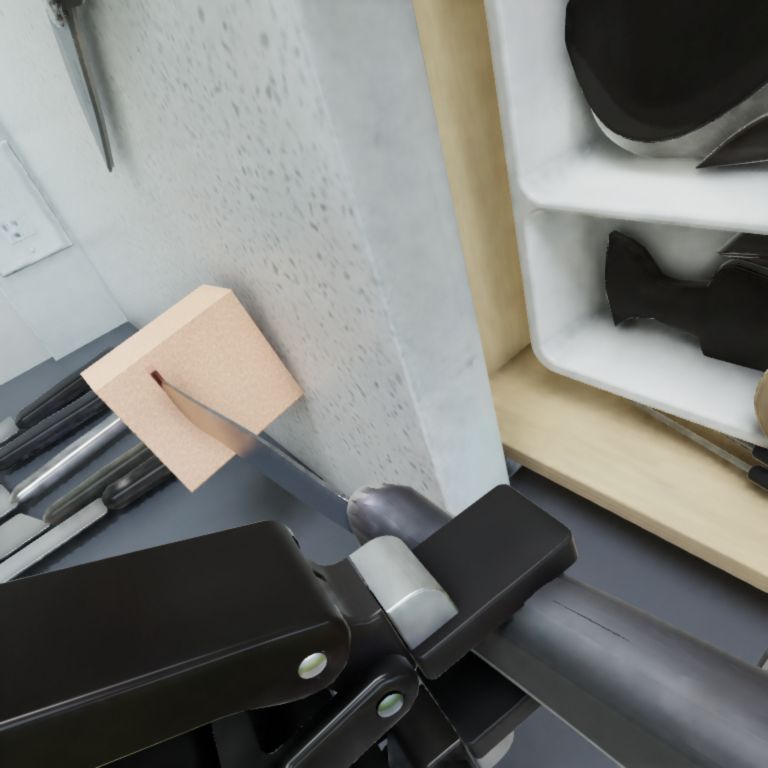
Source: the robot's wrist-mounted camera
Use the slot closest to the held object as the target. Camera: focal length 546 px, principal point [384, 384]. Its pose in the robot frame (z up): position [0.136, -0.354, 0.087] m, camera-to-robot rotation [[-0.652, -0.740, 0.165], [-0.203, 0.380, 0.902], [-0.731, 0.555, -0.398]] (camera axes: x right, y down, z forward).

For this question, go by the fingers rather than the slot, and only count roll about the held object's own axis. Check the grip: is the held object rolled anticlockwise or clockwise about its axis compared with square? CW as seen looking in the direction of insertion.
Anticlockwise
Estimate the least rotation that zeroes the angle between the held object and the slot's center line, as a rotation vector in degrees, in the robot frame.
[-2, 2, 2]
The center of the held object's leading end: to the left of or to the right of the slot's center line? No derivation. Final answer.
Left
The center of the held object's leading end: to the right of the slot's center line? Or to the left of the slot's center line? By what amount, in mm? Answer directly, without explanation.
1.0 mm left
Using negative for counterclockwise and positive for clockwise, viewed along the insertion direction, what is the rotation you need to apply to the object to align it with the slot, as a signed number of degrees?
-3.3°
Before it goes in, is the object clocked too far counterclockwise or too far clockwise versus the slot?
clockwise
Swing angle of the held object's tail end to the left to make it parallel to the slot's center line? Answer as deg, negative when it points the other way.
3.6
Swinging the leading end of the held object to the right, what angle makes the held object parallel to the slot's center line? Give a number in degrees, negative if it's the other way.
3.6
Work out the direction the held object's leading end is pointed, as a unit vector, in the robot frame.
[0.68, 0.73, 0.05]
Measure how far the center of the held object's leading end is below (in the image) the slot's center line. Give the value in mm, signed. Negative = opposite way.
1.2
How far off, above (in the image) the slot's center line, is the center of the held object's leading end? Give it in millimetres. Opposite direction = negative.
-1.2
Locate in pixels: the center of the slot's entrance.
[172, 395]
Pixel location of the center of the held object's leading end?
[171, 398]
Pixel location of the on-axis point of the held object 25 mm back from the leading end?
[189, 410]
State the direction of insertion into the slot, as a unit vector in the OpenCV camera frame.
[-0.58, -0.20, 0.79]
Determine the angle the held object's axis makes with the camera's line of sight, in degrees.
22.6
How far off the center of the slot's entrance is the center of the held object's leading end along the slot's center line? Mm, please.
0.3 mm
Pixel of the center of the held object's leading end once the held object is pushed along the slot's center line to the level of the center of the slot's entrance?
[170, 397]
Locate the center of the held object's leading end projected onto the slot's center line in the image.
[173, 395]
